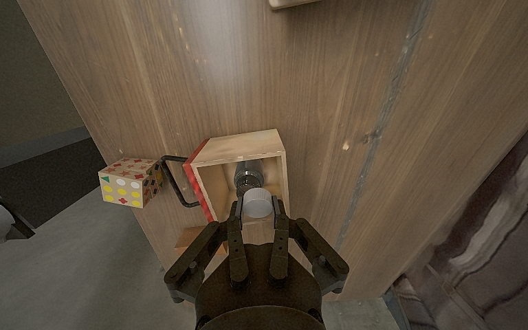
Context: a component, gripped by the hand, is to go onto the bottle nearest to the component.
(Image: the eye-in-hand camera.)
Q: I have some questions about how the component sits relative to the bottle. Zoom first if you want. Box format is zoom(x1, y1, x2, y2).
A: zoom(220, 150, 320, 250)
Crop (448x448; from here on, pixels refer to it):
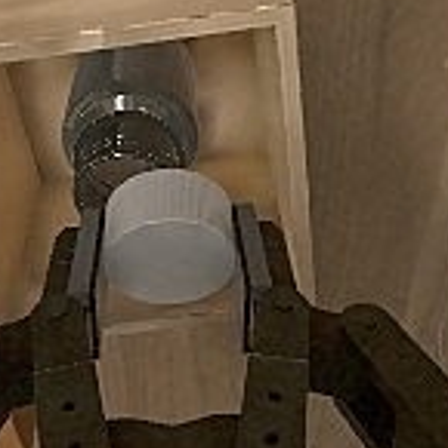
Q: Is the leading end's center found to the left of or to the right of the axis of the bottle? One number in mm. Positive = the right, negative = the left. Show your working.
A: Leading end at (169, 213), bottle at (126, 197)
Gap along the axis ≈ 7.3 mm
Pushed straight on, it lands at (168, 196)
Its miss has a component of 42.1 px to the right
Scale that way ≈ 3.34 px/mm
Offset = 42.1 / 3.34 = 12.6 mm
Final answer: 12.6
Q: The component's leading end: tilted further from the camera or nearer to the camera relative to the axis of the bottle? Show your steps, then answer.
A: Leading end at (169, 213)
10 mm back along its center line: (169, 240)
If it were straight, that would be at (169, 236)
The difference has a component of 3.6 px further from the camera
At about 2.68 px/mm, that's 3.6 / 2.68 = 1.3 mm
Its rear end leans asin(1.3 / 10) = 7° that way, so its leading end points nearer to the camera
Final answer: nearer
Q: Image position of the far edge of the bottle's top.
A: (126, 238)
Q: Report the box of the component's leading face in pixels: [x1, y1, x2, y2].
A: [105, 168, 231, 252]
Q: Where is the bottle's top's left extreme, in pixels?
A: (71, 196)
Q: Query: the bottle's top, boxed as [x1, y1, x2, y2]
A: [71, 152, 181, 237]
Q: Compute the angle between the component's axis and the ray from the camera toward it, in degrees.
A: 49
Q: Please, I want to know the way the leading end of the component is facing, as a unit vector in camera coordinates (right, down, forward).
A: [-0.05, -0.60, 0.80]
